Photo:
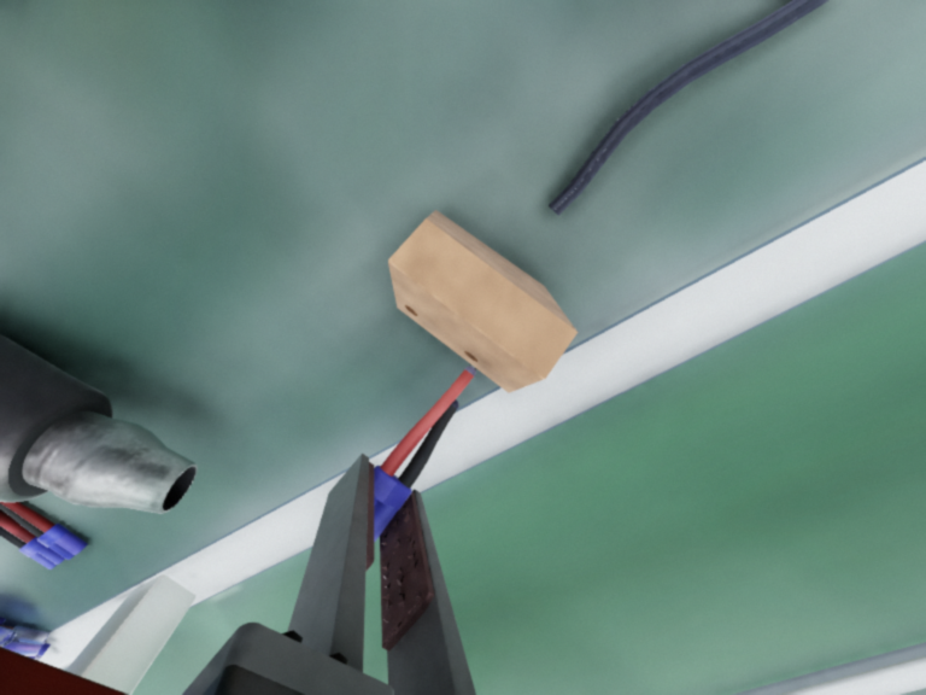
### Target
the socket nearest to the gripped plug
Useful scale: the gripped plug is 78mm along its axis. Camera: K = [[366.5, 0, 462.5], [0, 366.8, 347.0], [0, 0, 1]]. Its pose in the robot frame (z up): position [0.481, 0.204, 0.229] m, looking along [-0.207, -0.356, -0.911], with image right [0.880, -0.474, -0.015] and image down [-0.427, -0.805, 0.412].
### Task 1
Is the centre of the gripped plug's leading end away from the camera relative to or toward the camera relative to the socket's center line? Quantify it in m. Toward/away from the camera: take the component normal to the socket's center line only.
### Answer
Unclear from this view: somewhere between 0.0080 m toward and 0.0020 m away. I'd look again from closer, or from another side.
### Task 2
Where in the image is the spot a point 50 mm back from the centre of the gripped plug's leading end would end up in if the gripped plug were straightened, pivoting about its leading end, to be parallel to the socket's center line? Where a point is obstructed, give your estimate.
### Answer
(397, 467)
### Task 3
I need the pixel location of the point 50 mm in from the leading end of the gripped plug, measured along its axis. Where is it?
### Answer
(398, 467)
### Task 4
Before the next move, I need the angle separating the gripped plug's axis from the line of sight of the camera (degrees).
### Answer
79.1°
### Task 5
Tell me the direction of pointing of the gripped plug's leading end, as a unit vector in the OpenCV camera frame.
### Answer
[0.59, -0.78, 0.21]
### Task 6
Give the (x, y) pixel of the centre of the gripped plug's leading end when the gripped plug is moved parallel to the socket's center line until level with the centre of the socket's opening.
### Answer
(478, 360)
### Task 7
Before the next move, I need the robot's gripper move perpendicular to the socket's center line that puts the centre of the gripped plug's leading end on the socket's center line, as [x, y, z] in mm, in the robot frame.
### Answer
[-2.9, 1.6, -3.6]
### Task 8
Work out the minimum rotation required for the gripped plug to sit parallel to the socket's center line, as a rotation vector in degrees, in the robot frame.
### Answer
[-1, 1, -1]
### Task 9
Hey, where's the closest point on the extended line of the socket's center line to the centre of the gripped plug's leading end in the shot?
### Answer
(465, 363)
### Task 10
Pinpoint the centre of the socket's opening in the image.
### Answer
(471, 356)
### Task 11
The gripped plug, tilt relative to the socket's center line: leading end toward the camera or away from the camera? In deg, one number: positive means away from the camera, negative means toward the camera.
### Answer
-1.3
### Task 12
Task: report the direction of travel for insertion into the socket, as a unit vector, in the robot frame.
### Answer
[0.80, 0.25, -0.54]
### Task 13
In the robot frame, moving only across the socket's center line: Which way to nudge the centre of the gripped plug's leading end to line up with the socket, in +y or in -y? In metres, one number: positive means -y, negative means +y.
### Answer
-0.0016
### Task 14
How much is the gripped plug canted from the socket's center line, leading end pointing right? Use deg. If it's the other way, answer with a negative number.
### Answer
-0.5
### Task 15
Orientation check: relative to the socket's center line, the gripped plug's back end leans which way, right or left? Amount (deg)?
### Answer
right, 0.5°
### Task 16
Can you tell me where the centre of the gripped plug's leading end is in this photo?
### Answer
(473, 367)
